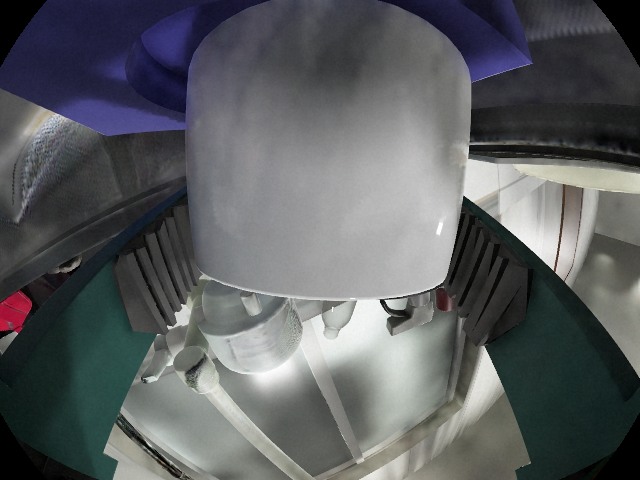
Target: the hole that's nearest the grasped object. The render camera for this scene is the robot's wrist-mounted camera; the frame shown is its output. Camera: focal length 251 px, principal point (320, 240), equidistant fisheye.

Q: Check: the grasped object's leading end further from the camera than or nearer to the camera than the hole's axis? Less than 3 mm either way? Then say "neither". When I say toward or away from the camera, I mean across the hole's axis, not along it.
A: Nearer
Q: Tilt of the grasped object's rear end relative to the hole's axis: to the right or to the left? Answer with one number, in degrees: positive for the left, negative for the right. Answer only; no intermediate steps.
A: 1
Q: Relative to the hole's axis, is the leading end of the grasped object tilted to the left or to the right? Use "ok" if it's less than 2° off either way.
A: ok
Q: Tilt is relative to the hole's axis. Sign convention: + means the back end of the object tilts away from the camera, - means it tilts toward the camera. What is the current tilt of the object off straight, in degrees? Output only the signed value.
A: -5
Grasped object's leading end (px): (329, 95)
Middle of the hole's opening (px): (254, 85)
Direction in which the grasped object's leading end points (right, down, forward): [0.05, -1.00, -0.08]
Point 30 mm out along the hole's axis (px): (247, 172)
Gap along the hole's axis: 5.8 mm
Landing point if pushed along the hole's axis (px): (329, 79)
